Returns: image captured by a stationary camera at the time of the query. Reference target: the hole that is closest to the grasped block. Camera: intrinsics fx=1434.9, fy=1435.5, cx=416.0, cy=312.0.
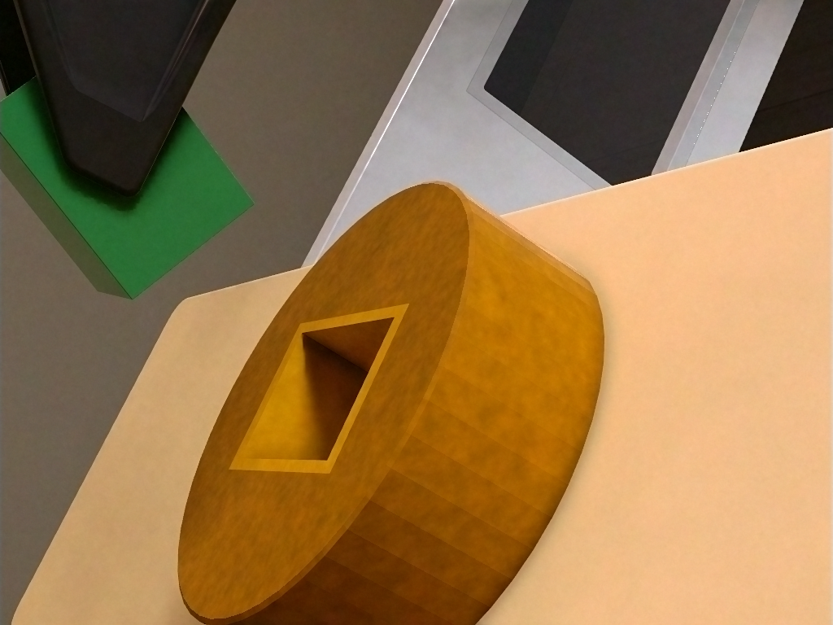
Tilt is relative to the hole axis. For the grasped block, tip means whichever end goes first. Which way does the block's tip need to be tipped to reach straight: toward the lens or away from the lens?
Away from the lens, by 4.5°.

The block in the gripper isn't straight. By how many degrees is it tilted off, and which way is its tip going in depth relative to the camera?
4.5°, tip toward the camera

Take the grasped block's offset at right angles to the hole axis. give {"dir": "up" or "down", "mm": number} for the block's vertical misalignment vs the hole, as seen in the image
{"dir": "up", "mm": 8.8}

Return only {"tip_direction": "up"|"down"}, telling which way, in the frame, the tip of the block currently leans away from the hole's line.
{"tip_direction": "down"}

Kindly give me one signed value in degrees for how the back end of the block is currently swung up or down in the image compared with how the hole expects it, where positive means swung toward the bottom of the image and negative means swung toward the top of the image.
-21.3°

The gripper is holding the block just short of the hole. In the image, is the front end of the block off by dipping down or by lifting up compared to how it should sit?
down

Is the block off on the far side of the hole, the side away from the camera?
Yes

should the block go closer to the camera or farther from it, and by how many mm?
closer to the camera, 7.8 mm
